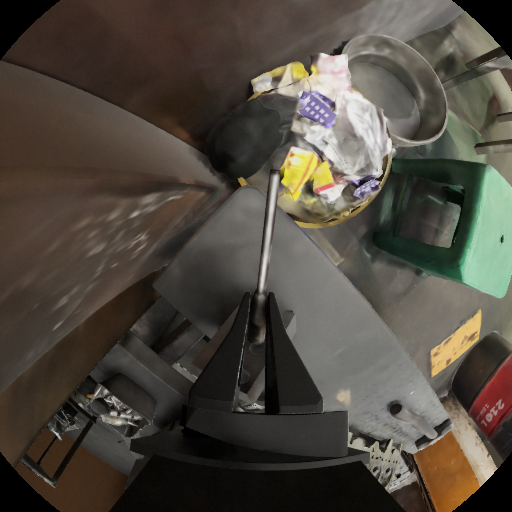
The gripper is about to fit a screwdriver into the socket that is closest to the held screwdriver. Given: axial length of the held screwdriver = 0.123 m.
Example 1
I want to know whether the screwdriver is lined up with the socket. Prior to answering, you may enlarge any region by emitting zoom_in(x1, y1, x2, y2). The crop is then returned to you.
zoom_in(210, 270, 310, 370)
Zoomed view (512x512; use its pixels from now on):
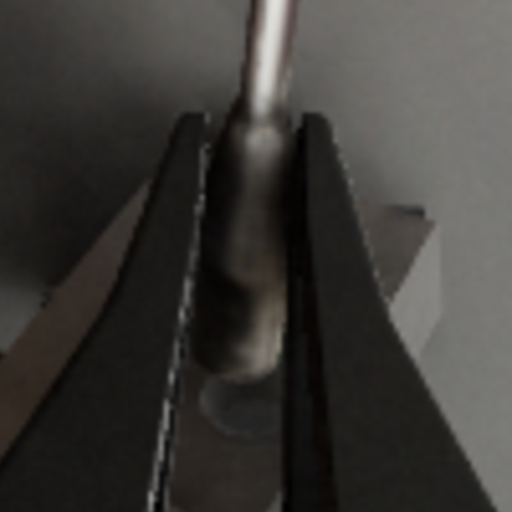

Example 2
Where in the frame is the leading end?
[230, 349]

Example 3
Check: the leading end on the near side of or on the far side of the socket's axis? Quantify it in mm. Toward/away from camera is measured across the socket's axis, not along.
4.0 mm to the far side

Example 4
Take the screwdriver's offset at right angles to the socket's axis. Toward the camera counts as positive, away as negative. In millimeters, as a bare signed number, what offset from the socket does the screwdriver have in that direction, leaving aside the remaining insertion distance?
-4.0

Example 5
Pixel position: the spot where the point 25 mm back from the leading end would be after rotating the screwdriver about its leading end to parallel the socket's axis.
[202, 245]

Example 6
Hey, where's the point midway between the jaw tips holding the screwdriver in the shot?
[251, 135]

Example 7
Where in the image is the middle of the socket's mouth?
[247, 400]

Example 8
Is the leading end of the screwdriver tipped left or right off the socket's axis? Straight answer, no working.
Left

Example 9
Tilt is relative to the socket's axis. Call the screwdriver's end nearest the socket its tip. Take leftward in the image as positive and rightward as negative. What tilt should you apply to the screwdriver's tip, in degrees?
-14°

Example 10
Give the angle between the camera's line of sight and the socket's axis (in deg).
34

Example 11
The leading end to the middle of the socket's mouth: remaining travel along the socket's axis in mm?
9.1 mm

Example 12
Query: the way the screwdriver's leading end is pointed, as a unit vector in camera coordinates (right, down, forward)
[-0.09, 0.86, 0.50]

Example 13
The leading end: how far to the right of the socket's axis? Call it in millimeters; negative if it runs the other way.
-0.4

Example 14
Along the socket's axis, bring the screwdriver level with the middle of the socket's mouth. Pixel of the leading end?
[239, 381]

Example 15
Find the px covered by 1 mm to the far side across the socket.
5.2

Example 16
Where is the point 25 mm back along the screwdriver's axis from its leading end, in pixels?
[246, 236]
